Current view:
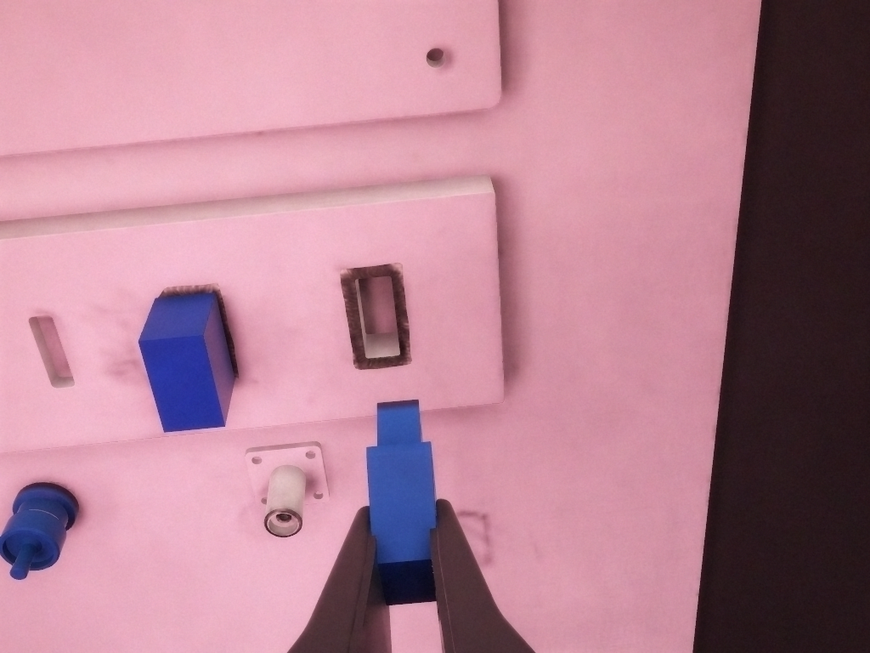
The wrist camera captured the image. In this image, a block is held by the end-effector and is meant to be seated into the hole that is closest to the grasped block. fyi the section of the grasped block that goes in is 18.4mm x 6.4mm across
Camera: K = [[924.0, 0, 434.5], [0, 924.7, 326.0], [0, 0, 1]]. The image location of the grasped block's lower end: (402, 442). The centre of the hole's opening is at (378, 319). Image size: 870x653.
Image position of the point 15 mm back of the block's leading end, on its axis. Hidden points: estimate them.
(406, 516)
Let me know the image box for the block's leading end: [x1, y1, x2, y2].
[376, 399, 427, 483]
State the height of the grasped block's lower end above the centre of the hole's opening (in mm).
44
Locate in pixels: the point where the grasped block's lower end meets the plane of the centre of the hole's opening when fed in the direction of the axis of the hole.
(395, 304)
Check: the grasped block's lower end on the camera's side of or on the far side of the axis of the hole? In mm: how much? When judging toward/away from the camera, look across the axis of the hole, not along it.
3 mm to the camera's side
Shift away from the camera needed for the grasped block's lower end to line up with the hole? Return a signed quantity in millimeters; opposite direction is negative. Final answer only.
3
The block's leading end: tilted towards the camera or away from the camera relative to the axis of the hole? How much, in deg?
7° towards
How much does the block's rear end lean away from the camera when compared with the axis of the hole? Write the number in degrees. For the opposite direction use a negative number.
7
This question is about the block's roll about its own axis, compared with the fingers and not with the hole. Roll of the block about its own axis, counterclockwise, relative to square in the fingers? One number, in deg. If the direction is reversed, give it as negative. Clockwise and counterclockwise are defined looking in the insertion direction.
-1
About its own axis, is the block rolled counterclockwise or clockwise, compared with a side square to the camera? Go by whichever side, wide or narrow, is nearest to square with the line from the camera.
Counterclockwise
